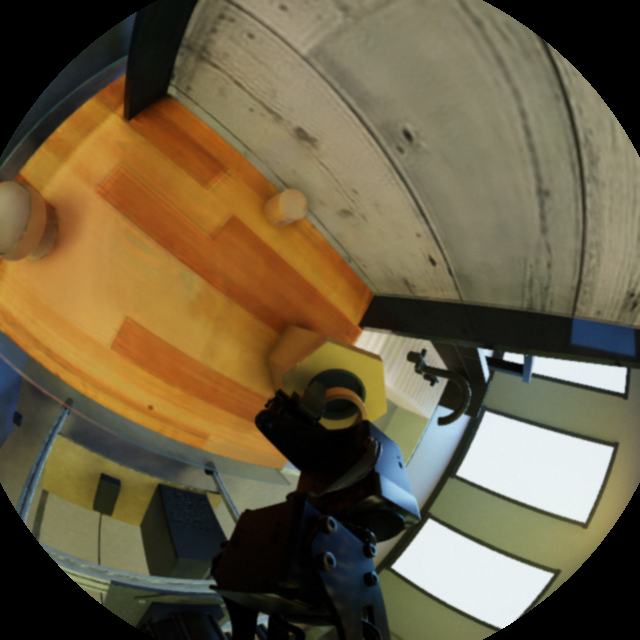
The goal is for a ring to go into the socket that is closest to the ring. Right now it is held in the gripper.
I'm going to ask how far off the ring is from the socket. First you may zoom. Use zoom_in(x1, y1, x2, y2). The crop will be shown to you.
zoom_in(260, 350, 380, 470)
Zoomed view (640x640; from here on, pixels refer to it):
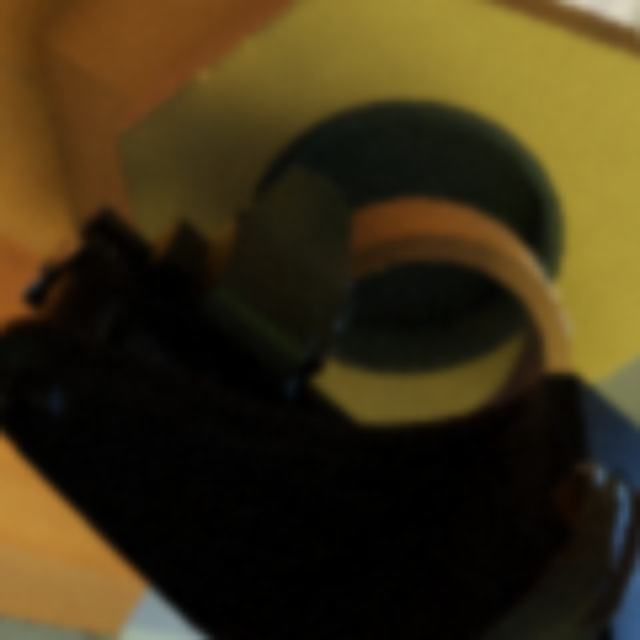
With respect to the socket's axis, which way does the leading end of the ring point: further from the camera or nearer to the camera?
Further
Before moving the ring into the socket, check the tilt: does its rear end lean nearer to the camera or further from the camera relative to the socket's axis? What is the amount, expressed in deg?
9° nearer
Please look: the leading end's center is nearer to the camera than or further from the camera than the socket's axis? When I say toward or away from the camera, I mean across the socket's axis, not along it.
Further
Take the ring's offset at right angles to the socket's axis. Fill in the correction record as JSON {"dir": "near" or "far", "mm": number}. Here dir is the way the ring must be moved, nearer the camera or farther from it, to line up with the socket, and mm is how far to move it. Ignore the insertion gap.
{"dir": "near", "mm": 8.8}
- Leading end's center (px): (411, 330)
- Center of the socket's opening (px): (405, 245)
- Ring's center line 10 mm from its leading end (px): (418, 358)
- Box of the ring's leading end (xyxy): [268, 197, 550, 452]
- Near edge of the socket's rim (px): (403, 114)
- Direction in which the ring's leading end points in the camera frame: [-0.03, -0.04, 1.00]
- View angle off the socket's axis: 29°
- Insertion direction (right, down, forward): [0.05, -0.19, 0.98]
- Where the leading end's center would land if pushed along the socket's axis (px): (410, 296)
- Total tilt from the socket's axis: 10°
